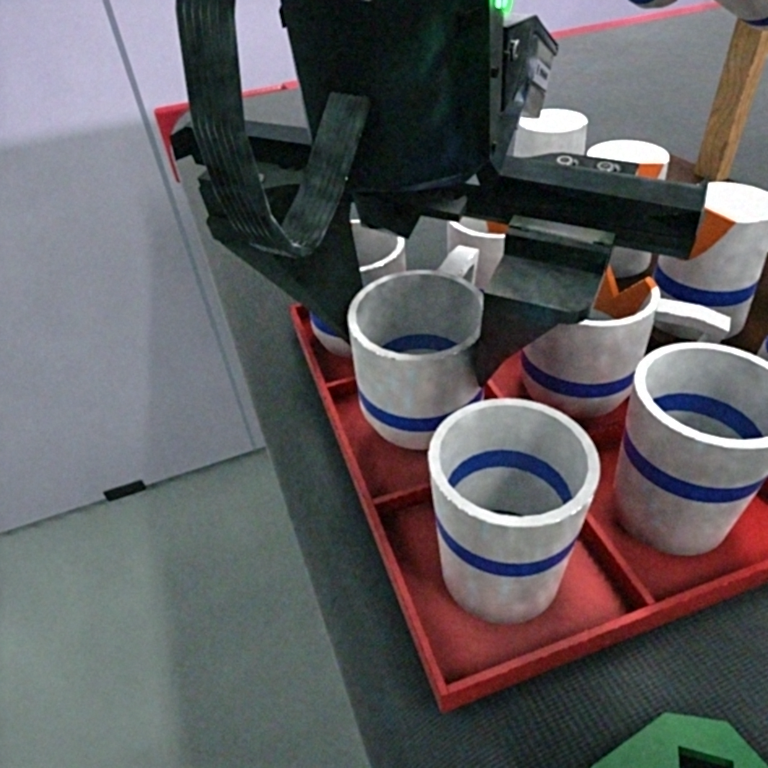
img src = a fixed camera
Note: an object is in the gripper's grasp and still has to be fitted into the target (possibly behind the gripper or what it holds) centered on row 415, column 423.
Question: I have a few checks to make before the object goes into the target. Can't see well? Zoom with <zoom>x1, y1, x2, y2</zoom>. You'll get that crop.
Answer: <zoom>220, 210, 640, 630</zoom>
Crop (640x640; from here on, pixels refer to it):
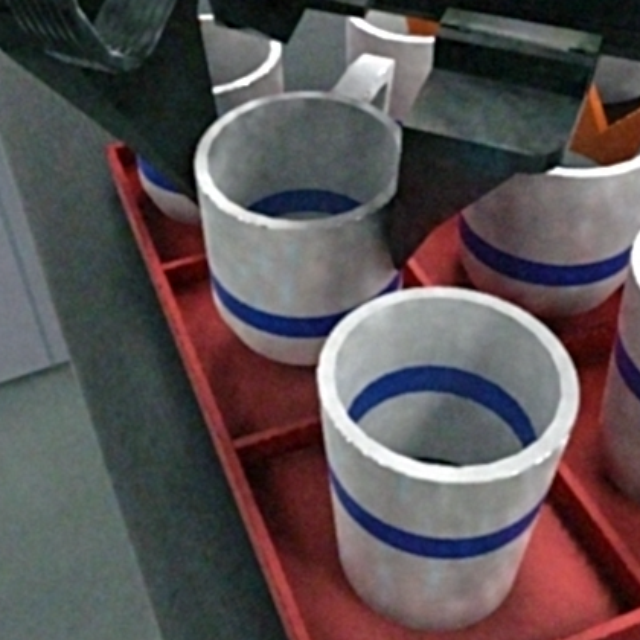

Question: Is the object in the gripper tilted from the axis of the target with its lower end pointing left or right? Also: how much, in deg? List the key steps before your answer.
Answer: Lower end at x=307, y=302
50 mm back along its center line: x=302, y=178
If it were straight, that would be at x=301, y=169
The difference has a component of 1.2 px right
At about 3.75 px/mm, that's 1.2 / 3.75 = 0.3 mm
Its rear end leans asin(0.3 / 50) = 0° that way
So: 0°

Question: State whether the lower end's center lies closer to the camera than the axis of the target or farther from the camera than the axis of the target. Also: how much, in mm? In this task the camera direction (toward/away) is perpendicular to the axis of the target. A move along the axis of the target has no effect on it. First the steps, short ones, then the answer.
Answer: Lower end at x=307, y=302, target at x=309, y=312
Gap along the axis ≈ 5.4 mm
Pushed straight in, it lands at x=307, y=314
Its miss has a component of 2.2 px closer to the camera
Scale that way ≈ 2.29 px/mm
Offset = 2.2 / 2.29 = 1.0 mm
So: closer, 1.0 mm

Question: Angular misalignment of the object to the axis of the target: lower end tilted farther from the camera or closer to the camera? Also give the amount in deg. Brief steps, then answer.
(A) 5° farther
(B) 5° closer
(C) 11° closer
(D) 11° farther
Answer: If it were straight, the object would be seen about 46° from end-on
It's seen about 41° from end-on
Its rear end leans 46 - 41 = 5° closer to the camera, so its lower end points farther from the camera
So: A

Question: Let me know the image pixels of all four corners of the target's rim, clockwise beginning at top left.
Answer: x=162, y=269, x=370, y=212, x=479, y=362, x=230, y=441

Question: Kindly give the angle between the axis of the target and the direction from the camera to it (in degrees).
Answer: 45°

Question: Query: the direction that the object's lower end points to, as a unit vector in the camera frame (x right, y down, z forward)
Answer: [0.07, 0.69, 0.72]

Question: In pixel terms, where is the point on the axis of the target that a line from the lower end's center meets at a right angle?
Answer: x=308, y=300

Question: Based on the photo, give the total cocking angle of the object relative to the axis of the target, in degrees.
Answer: 4°
